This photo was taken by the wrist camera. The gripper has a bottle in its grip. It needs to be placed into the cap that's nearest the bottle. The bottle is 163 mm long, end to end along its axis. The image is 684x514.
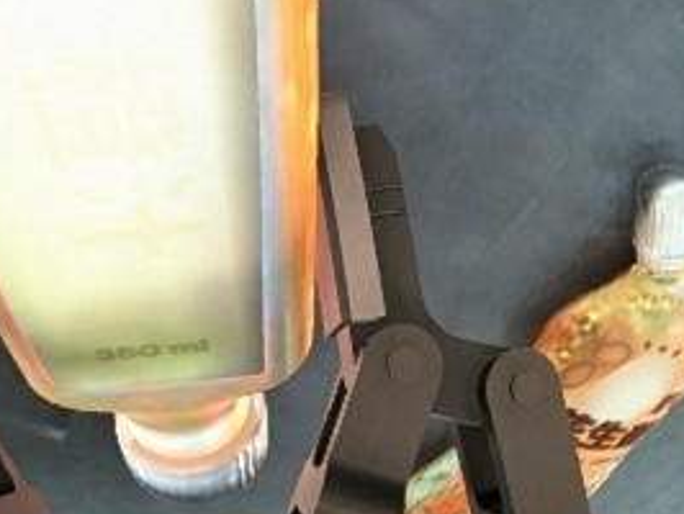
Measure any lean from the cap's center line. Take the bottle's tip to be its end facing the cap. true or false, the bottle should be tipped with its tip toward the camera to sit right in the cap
true

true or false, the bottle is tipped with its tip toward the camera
false

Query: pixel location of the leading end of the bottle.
(185, 401)

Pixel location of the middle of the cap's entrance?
(189, 411)

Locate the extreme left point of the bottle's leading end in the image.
(123, 413)

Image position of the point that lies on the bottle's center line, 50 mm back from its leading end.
(156, 289)

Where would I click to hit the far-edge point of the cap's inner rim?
(179, 361)

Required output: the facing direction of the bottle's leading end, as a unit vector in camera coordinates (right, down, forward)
[0.13, 0.65, 0.75]

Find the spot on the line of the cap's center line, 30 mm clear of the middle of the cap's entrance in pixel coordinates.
(173, 332)

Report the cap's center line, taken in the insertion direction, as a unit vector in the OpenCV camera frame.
[0.13, 0.79, 0.60]

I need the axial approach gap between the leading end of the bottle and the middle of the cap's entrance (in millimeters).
4.3 mm

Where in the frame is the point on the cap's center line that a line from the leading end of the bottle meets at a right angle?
(187, 401)
